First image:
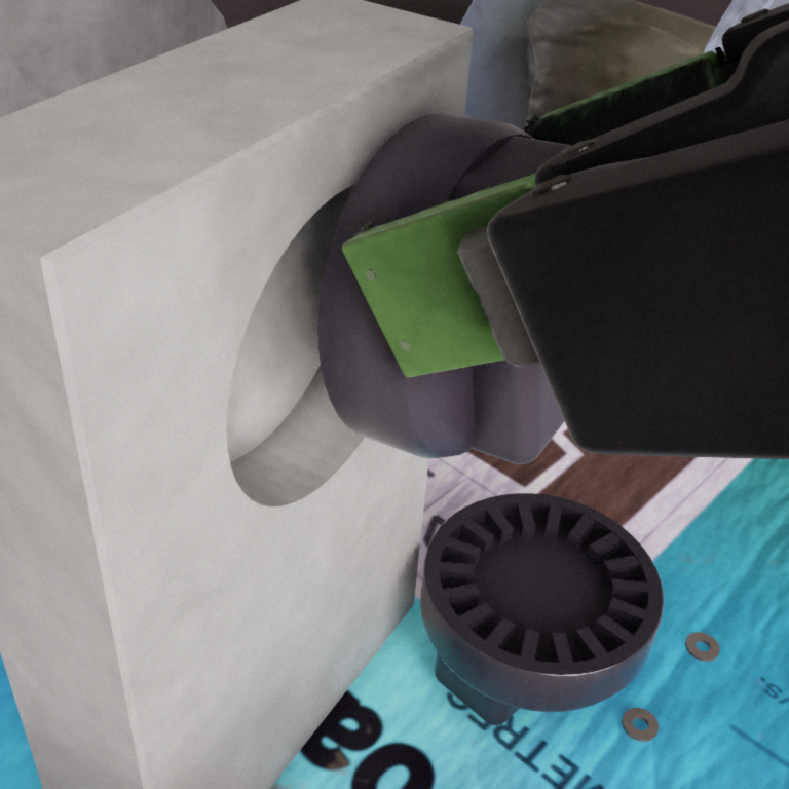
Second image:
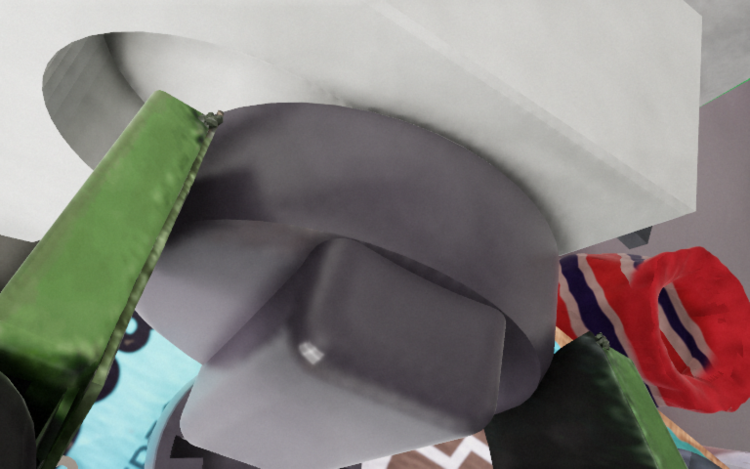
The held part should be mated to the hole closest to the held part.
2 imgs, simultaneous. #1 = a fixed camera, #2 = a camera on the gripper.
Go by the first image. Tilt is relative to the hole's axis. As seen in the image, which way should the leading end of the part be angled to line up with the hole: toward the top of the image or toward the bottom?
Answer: top
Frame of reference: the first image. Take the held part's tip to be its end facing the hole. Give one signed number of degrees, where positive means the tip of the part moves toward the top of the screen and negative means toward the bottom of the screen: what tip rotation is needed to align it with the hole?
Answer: 4.9
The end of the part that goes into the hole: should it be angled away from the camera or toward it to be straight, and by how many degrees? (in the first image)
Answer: Toward the camera, 5.9°
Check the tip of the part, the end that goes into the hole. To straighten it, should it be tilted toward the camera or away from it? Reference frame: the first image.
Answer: Toward the camera
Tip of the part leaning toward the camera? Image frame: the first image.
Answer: No
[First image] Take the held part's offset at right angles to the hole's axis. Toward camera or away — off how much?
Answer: 10 mm away from the camera.
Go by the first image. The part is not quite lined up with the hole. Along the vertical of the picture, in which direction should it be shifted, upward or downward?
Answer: Downward
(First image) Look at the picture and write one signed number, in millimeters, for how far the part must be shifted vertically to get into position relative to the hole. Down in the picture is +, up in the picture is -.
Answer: +17 mm
